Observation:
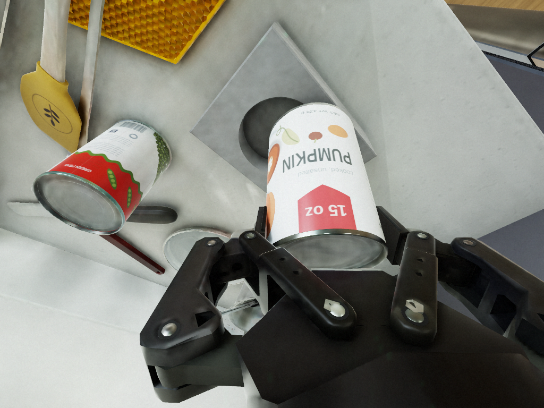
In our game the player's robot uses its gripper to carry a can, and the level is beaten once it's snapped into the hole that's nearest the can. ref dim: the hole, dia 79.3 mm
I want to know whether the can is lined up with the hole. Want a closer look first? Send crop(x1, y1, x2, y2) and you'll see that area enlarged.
crop(150, 0, 480, 330)
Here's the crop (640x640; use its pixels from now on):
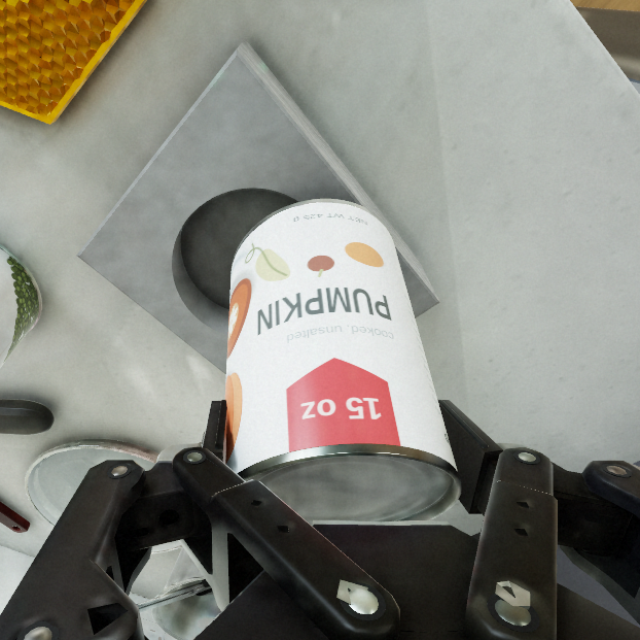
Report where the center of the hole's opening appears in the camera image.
[251, 272]
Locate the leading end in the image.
[310, 271]
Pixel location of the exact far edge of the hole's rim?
[253, 339]
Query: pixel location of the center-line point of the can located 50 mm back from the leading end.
[320, 355]
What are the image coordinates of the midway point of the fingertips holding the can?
[322, 414]
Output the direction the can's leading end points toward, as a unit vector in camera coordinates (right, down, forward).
[0.02, -0.82, 0.57]
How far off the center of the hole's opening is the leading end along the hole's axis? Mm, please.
10.9 mm
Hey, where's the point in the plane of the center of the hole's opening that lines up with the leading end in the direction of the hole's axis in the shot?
[309, 261]
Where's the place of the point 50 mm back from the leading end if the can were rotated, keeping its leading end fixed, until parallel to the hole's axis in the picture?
[317, 333]
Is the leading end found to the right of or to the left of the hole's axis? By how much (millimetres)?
Right, 28.3 mm
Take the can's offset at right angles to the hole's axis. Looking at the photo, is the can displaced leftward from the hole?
No
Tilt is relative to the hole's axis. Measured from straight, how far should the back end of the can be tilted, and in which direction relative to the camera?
13.4°, toward the camera
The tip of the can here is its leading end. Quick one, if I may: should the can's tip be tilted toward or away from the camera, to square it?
Away
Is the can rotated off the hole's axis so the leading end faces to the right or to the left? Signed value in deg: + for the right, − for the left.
-2.4
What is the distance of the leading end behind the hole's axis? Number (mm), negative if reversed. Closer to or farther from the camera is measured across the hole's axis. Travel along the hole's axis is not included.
-5.2
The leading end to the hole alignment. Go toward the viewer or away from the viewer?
Away
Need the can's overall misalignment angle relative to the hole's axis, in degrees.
13.6 deg
